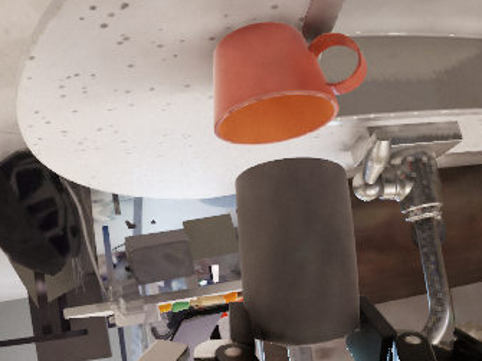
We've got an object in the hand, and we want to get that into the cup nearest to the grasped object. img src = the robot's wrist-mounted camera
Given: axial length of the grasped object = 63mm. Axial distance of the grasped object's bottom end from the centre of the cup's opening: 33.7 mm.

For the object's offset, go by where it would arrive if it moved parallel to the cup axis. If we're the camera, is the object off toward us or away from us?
toward us

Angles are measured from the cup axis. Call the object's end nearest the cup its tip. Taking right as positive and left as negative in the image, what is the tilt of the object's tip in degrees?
5°

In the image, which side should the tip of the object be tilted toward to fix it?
Left

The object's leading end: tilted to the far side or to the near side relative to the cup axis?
Far side

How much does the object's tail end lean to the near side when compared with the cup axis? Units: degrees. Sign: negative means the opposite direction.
5

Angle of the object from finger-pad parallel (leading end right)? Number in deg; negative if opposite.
-1
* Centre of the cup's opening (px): (277, 122)
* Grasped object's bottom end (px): (290, 177)
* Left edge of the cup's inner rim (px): (219, 134)
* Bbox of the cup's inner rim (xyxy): [219, 95, 334, 144]
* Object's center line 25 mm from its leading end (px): (296, 241)
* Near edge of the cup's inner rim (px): (271, 97)
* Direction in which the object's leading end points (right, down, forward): [-0.05, -0.99, 0.14]
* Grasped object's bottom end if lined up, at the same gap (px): (292, 192)
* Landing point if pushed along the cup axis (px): (272, 99)
